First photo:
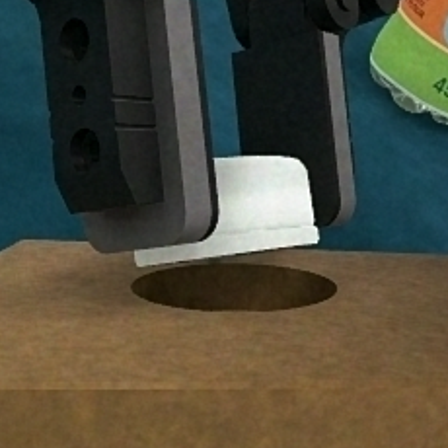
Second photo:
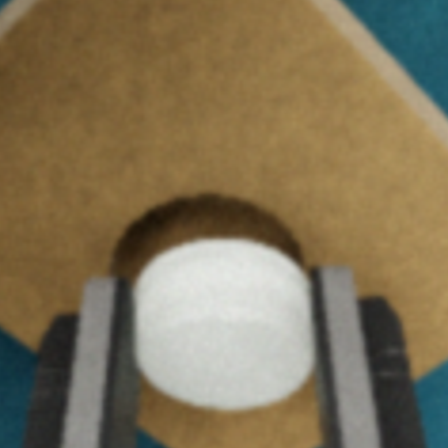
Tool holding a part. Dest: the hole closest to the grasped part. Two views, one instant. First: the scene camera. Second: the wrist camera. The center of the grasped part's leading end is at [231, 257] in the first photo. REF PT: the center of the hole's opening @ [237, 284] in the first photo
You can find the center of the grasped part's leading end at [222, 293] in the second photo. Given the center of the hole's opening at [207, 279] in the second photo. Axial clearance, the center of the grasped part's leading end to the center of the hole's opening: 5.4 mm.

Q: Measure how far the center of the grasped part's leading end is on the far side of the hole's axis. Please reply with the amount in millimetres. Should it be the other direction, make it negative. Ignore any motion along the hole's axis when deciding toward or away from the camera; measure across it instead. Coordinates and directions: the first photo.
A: -2.4
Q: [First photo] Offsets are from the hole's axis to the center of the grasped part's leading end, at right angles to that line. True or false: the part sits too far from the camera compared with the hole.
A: False
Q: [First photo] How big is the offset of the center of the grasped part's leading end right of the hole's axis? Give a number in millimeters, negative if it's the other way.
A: -1.4
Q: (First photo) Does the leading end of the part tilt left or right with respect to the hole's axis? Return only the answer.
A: right
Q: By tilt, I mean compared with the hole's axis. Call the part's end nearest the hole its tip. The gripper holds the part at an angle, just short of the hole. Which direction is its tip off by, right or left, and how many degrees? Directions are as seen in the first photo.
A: Right, 10 degrees
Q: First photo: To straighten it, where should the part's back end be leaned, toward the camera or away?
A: It should be leaned toward the camera.
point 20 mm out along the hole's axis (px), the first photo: [244, 174]
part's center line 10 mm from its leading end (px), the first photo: [224, 201]
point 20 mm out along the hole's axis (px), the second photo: [208, 351]
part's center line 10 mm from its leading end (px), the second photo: [223, 340]
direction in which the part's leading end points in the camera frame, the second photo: [-0.02, -0.71, 0.71]
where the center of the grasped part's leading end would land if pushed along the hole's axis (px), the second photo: [221, 275]
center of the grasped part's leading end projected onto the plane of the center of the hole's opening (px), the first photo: [229, 287]
